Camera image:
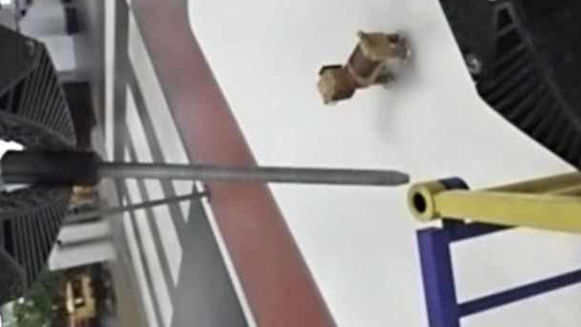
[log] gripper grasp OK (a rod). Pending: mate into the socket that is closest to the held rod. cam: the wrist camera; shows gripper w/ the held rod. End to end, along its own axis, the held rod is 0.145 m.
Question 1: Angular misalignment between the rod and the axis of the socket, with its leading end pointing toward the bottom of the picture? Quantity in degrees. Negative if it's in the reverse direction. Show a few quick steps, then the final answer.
Leading end at (408, 178)
50 mm back along its center line: (266, 174)
If it were straight, that would be at (280, 201)
The difference has a component of 32.2 px toward the top of the picture
At about 2.97 px/mm, that's 32.2 / 2.97 = 10.8 mm
Its rear end leans asin(10.8 / 50) = 12° that way, so its leading end points toward the bottom of the picture
Final answer: 12
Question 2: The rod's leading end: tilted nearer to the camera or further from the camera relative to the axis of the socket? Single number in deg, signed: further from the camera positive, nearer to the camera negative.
-20
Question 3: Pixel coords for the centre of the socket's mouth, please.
(419, 202)
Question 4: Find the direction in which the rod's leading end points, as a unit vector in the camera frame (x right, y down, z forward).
[1.00, 0.03, -0.04]
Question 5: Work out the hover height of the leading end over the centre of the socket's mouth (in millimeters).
3.2
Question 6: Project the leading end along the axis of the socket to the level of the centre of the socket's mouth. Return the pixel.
(416, 177)
